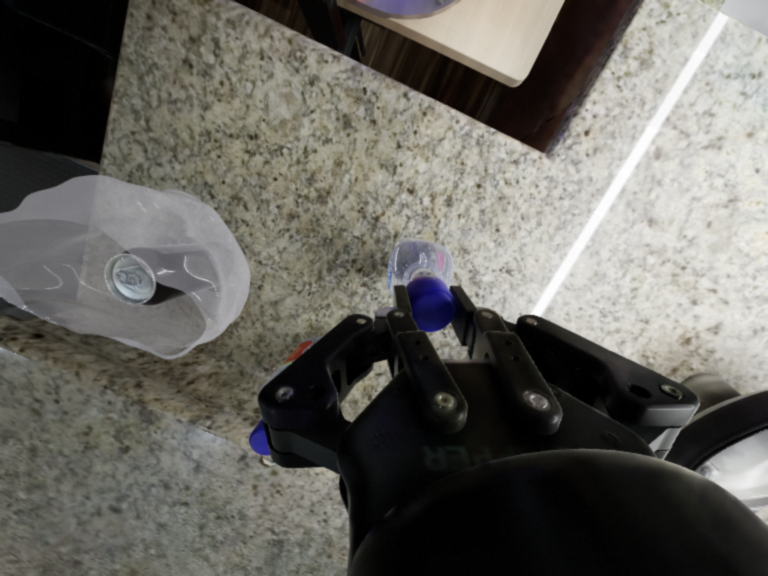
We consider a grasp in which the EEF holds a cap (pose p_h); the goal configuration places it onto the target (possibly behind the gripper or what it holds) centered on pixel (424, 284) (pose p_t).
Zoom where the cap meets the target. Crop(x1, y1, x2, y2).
crop(390, 260, 490, 360)
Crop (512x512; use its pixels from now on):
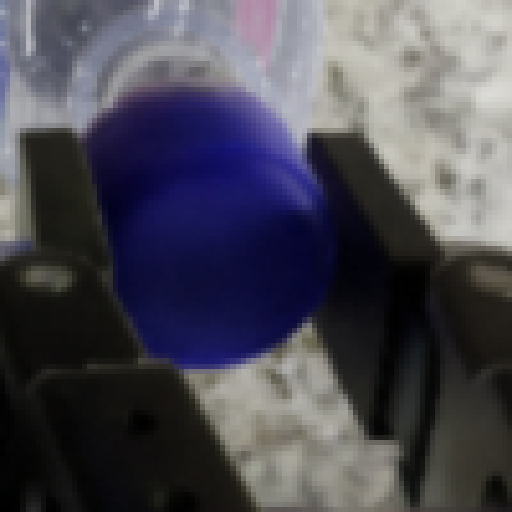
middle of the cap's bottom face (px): (181,187)
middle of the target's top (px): (178,125)
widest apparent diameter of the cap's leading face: 241 px
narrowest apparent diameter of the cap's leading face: 211 px
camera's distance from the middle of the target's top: 20.9 cm
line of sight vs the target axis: 13°
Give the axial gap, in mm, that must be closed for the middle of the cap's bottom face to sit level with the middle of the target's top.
Hard to tell from nearly end-on: probably 29 to 51 mm. A side view would settle it.
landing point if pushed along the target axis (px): (157,131)
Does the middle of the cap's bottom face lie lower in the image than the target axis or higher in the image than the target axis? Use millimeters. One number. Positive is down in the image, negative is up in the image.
1.0
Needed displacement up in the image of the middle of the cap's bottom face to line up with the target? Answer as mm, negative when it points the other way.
1.0
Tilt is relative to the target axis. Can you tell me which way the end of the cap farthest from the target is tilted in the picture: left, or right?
Right
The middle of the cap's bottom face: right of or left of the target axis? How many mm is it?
3.2 mm left
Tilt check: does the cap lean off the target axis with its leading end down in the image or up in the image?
up
